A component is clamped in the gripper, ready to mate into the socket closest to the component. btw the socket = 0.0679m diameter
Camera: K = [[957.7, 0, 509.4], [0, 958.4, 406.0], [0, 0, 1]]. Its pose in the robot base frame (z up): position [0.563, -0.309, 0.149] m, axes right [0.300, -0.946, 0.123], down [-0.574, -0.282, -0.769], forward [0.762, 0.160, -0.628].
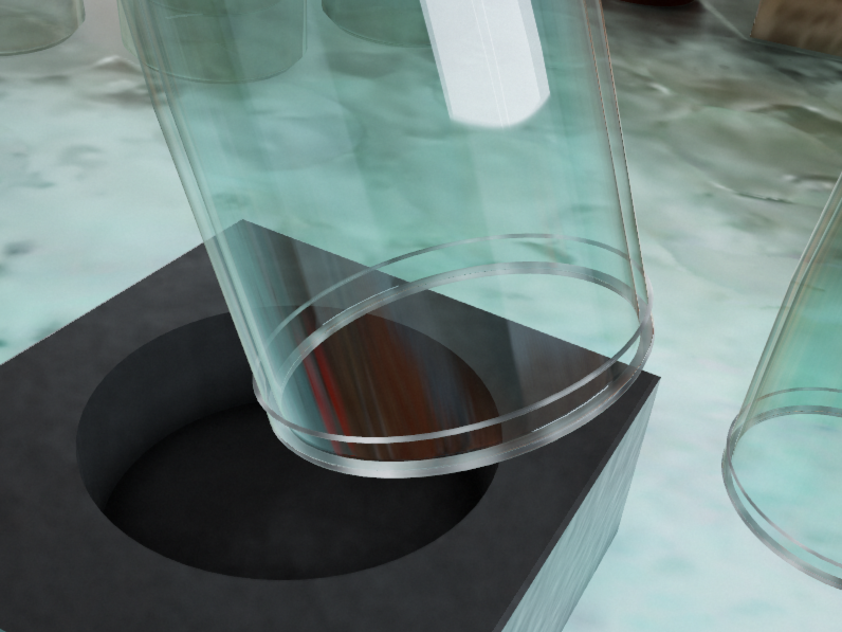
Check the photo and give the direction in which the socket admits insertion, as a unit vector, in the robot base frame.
[0.00, 0.00, -1.00]
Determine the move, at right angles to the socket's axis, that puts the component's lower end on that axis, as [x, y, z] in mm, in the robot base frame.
[-13.8, 22.4, 0.0]
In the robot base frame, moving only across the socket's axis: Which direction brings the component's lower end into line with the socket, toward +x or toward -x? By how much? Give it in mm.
-x, 14 mm
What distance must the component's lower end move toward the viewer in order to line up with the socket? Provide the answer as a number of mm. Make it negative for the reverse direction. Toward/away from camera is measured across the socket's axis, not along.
4
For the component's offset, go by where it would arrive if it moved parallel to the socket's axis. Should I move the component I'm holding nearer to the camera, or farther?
I should move it nearer.
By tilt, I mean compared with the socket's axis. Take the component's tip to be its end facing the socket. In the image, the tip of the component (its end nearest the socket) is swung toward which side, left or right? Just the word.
right
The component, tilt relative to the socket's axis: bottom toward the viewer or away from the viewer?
Toward
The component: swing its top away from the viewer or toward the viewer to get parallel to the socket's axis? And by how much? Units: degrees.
Toward, 8.2°
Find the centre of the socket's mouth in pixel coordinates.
[298, 420]
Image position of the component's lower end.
[460, 358]
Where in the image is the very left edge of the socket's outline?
[82, 410]
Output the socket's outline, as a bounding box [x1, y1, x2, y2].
[75, 305, 501, 580]
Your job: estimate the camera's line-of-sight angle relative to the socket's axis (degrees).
49.4°
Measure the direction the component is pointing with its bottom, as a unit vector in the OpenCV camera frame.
[0.20, 0.83, 0.53]
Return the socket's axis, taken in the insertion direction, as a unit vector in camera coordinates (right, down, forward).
[-0.12, 0.77, 0.63]
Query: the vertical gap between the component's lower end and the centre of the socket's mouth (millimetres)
11 mm
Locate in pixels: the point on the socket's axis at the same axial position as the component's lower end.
[297, 366]
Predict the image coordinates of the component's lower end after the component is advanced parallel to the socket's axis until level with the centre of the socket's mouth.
[454, 410]
